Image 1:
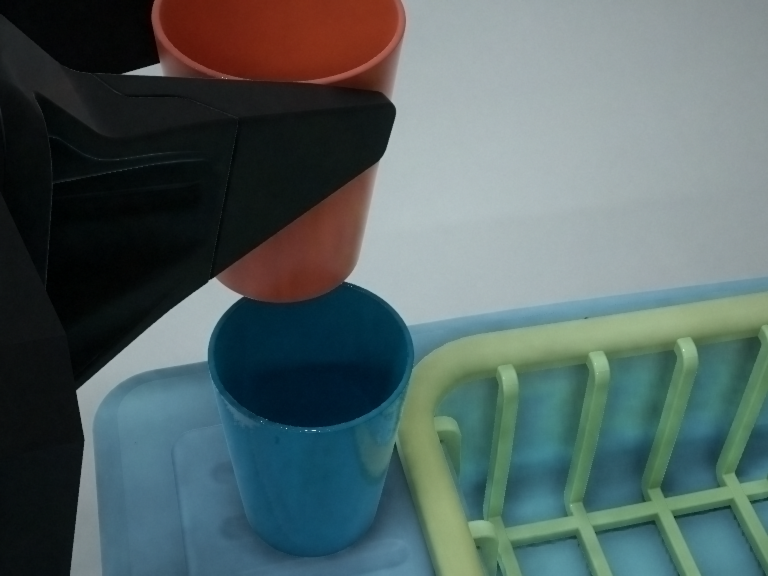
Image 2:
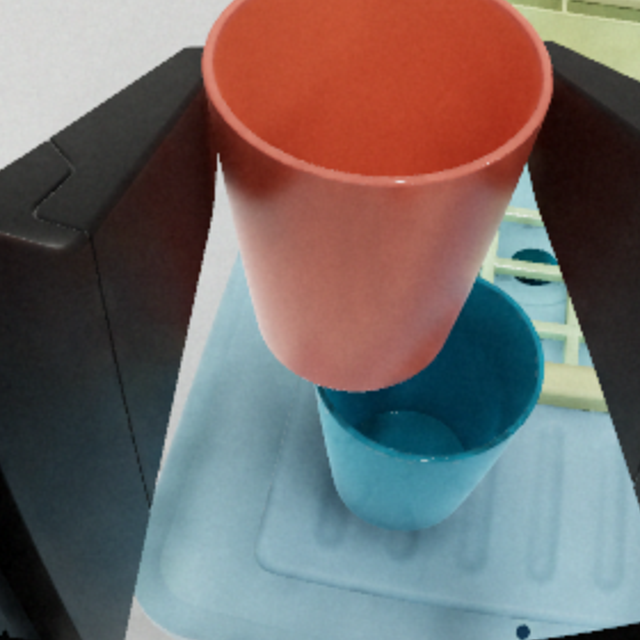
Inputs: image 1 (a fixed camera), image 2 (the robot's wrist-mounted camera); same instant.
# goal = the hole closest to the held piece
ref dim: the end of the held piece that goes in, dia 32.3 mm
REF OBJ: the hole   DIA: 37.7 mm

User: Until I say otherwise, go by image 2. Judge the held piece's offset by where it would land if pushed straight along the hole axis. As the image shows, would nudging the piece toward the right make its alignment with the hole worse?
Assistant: No

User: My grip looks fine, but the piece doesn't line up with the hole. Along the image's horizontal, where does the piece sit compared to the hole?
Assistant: To the left of it.

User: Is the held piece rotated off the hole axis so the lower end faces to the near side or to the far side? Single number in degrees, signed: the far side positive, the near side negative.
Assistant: -1
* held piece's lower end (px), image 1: [281, 247]
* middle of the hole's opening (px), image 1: [311, 349]
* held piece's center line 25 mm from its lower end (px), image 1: [281, 147]
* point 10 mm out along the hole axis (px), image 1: [311, 314]
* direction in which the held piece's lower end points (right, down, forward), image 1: [-0.06, 0.69, 0.72]
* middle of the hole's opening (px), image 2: [429, 356]
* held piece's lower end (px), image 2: [354, 309]
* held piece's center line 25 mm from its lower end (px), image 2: [364, 210]
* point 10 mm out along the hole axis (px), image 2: [436, 327]
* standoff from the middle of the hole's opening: 15.9 mm
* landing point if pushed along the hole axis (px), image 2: [350, 358]
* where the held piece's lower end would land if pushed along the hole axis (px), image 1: [283, 303]

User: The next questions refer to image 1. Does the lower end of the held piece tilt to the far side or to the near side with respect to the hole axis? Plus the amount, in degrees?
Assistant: 1° to the far side
